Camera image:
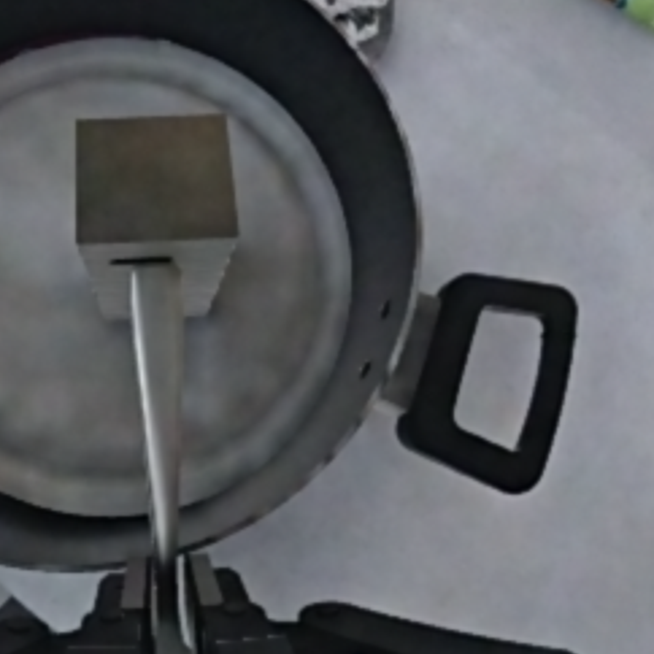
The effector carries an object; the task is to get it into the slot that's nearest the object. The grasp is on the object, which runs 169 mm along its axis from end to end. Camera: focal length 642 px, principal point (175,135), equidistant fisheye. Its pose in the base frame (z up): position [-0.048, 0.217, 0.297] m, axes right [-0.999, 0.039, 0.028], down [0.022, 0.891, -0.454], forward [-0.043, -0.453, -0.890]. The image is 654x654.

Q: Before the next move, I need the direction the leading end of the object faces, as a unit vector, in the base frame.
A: [0.01, -0.99, 0.14]
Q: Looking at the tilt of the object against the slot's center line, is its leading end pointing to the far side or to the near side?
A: near side
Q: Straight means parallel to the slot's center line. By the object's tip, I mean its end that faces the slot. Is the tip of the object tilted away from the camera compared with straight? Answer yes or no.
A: no
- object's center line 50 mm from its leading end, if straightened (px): (166,447)
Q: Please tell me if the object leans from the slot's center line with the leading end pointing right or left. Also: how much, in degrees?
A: right, 1.0°
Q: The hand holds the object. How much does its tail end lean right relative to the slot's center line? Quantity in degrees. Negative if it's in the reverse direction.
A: -1.0
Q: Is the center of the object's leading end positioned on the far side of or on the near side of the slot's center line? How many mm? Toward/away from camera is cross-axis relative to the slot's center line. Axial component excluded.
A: Can't tell exactly from this view: somewhere between 8 mm to the near side and 4 mm to the far side. I'd look again from closer, or from another side.
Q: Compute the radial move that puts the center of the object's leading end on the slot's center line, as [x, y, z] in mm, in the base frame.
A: [3.7, 0.1, -4.2]
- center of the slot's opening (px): (141,260)
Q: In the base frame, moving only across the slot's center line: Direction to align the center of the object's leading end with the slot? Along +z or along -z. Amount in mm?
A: Unclear from this view: probably between 14 mm -z and 2 mm -z. A closer look or another angle would help.
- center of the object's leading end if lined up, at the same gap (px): (141,267)
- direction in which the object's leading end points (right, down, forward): [-0.04, -0.94, 0.33]
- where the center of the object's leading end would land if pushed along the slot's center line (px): (154,256)
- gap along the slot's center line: 2 mm
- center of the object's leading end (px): (155,263)
